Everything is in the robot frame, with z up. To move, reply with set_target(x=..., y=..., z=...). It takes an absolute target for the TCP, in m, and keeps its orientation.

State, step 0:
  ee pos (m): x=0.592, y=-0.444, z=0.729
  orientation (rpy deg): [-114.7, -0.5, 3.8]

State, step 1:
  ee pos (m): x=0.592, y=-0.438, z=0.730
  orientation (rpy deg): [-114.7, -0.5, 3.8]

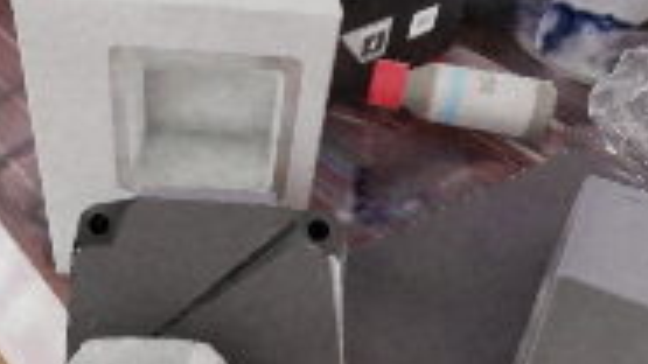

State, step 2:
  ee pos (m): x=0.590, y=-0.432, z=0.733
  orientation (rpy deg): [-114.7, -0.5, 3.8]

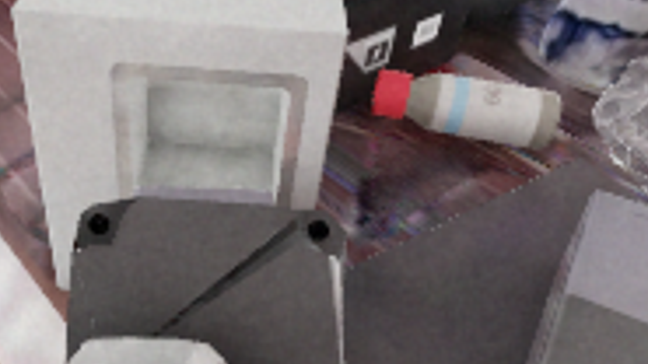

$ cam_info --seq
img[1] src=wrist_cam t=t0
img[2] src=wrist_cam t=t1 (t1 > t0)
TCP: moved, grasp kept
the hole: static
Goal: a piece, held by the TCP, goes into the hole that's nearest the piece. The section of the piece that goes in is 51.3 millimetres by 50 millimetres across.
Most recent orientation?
[-114.7, -0.5, 3.8]

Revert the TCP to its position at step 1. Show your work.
Now at x=0.590, y=-0.432, z=0.733
Move by x=0.002, y=-0.006, z=-0.003
x: 0.590 + 0.002 = 0.592
y: -0.432 - 0.006 = -0.438
z: 0.733 - 0.003 = 0.730
Answer: set_target(x=0.592, y=-0.438, z=0.730)
